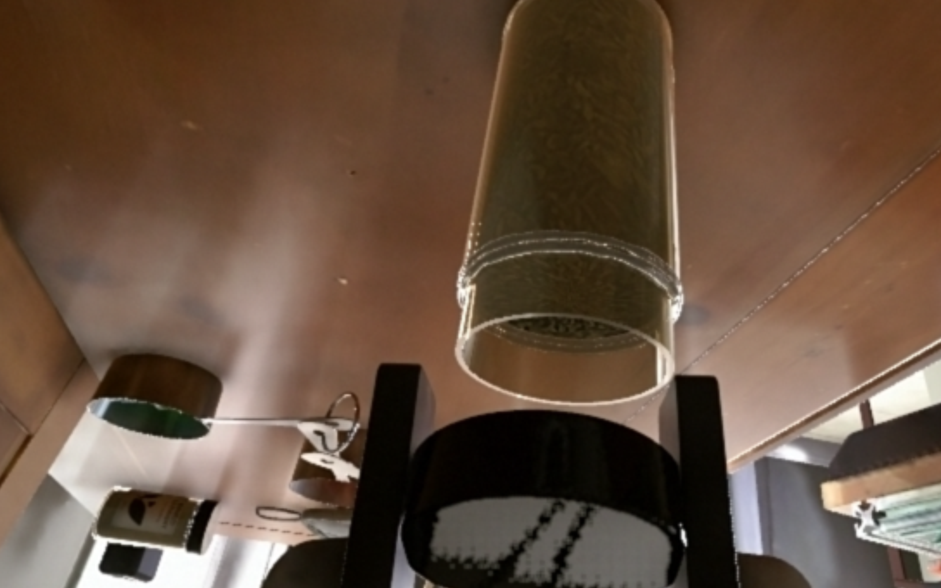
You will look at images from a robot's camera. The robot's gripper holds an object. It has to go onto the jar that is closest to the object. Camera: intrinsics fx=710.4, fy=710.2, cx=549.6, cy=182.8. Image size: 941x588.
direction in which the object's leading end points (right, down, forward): [0.05, -0.66, 0.75]
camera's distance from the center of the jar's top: 13.2 cm
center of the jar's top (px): (563, 364)
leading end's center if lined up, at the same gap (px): (555, 478)
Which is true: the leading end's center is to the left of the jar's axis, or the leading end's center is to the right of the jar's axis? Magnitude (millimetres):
left, 1.6 mm
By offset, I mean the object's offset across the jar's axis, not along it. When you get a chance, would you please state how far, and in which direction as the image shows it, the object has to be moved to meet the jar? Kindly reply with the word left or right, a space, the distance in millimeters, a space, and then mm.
right 1.6 mm
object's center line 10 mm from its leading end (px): (542, 544)
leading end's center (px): (545, 481)
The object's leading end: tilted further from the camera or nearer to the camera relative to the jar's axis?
further
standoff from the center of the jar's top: 19.8 mm
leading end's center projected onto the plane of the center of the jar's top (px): (554, 367)
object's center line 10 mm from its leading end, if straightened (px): (540, 547)
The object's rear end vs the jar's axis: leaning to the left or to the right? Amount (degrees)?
right, 1.3°
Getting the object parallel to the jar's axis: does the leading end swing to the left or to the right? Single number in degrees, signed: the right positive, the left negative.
1.3
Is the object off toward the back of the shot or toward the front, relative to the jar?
Toward the back
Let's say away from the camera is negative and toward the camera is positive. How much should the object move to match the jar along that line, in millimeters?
+1.8 mm
